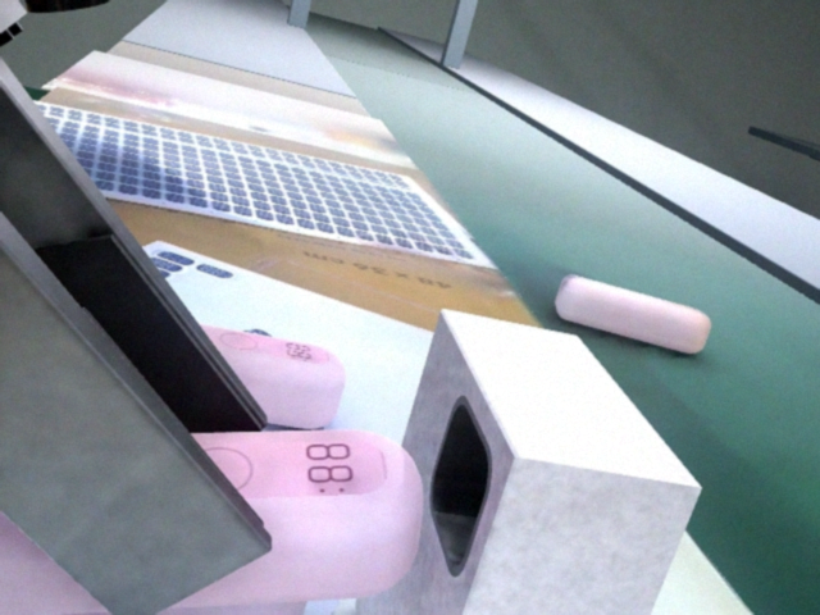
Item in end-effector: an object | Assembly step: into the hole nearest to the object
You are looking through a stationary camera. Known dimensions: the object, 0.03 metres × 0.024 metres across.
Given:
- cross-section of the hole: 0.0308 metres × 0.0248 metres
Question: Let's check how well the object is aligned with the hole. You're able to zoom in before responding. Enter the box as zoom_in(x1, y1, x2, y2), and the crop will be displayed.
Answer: zoom_in(190, 245, 560, 615)
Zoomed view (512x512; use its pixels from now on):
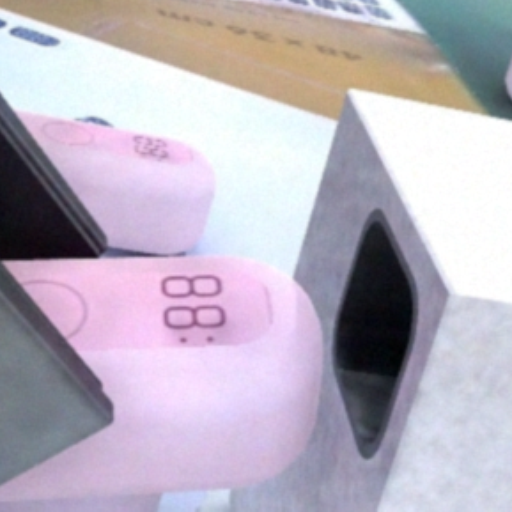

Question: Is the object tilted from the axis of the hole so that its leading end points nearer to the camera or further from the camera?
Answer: Nearer
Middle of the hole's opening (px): (371, 328)

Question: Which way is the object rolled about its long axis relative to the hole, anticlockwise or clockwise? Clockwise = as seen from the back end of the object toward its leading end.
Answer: Clockwise

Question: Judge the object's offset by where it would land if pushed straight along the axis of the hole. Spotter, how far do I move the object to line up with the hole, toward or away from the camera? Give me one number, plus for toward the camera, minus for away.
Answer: +4.4 mm

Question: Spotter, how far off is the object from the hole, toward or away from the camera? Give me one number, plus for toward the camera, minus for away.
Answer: -4.4 mm
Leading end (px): (318, 365)
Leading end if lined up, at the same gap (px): (332, 322)
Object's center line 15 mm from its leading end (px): (214, 369)
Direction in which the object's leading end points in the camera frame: [0.99, -0.01, 0.16]

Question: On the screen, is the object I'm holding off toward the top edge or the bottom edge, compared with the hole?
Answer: bottom

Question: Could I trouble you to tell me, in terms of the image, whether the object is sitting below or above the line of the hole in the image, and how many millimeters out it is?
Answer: Below, 6.3 mm

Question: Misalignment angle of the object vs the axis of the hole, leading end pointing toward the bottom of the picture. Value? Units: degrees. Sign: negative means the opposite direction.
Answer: -11

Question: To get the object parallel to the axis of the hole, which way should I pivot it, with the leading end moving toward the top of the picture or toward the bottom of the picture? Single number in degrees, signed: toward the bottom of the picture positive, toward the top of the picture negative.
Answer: +11
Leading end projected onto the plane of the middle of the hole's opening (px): (355, 370)
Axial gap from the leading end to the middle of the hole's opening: 5.8 mm
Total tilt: 12 degrees
